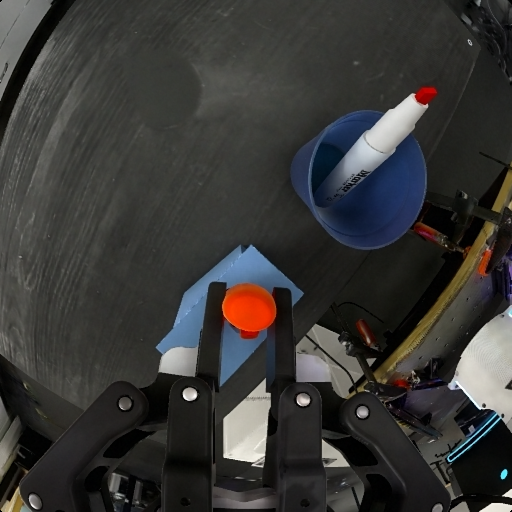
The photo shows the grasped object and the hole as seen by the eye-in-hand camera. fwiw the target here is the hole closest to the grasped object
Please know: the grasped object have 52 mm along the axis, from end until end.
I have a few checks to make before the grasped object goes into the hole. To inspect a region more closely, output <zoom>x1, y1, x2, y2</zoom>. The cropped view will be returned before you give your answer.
<zoom>200, 260, 300, 360</zoom>
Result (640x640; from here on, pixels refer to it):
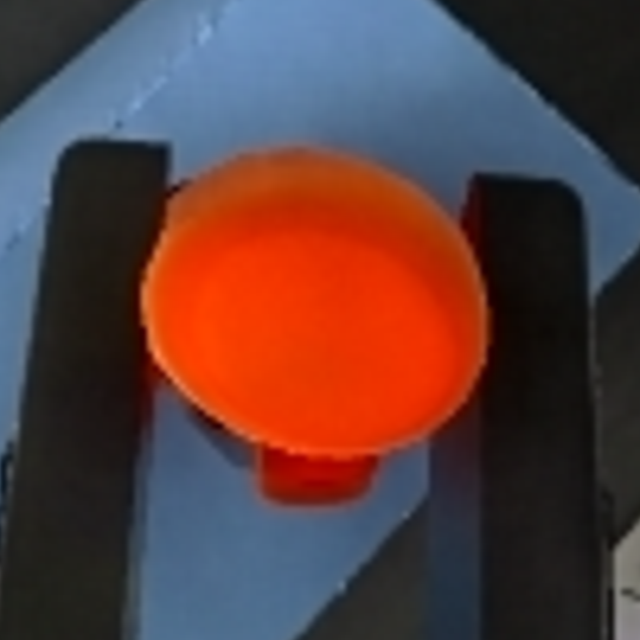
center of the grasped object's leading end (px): [292, 262]
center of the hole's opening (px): [275, 300]
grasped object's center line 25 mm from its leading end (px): [306, 295]
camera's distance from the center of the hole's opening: 12.8 cm
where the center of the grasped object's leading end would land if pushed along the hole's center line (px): [290, 262]

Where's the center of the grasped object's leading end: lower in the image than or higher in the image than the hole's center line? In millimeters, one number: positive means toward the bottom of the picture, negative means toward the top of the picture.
-3.1

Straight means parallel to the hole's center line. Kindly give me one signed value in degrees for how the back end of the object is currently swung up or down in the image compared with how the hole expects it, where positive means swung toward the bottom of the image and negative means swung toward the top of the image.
+3°

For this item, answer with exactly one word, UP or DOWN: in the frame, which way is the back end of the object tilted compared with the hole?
DOWN
